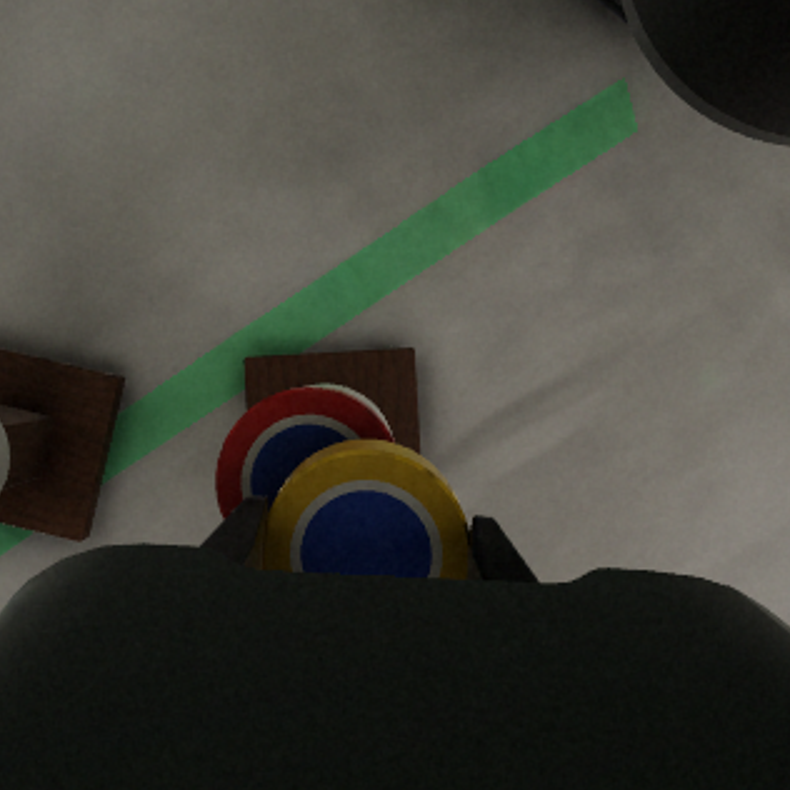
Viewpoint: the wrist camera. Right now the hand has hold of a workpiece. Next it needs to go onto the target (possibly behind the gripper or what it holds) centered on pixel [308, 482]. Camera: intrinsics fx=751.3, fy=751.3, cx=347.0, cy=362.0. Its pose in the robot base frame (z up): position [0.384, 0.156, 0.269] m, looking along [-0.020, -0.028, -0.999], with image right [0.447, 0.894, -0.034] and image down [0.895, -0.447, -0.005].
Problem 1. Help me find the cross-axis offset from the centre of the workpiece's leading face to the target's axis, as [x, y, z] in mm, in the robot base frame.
[-14.6, -6.5, 0.0]
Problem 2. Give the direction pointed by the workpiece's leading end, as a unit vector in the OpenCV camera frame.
[0.03, -0.07, 1.00]
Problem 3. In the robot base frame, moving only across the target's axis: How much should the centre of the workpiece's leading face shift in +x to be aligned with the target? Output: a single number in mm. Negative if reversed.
-14.6
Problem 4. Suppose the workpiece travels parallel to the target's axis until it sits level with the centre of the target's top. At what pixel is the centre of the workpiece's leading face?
[366, 530]
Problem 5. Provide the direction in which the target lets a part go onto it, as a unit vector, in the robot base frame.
[0.00, 0.00, -1.00]
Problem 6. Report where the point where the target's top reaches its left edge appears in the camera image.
[214, 482]
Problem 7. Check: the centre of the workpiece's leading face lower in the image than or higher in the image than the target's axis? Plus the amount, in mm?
lower, 10.2 mm
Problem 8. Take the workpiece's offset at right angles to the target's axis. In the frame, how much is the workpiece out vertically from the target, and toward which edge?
10.2 mm, toward the bottom edge
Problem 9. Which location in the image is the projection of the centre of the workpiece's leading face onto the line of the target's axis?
[307, 485]
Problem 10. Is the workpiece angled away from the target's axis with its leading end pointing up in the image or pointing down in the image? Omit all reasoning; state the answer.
up
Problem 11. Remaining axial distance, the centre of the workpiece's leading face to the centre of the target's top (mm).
Hard to tell when looking along the axis: about 0 to 6 mm. A look from the side would settle it.
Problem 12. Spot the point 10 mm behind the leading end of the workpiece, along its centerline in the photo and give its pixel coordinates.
[366, 550]
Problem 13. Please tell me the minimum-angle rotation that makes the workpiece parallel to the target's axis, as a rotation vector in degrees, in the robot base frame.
[-2, -4, 0]
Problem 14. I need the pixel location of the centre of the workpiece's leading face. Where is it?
[366, 534]
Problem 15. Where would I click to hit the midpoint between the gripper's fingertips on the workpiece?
[367, 528]
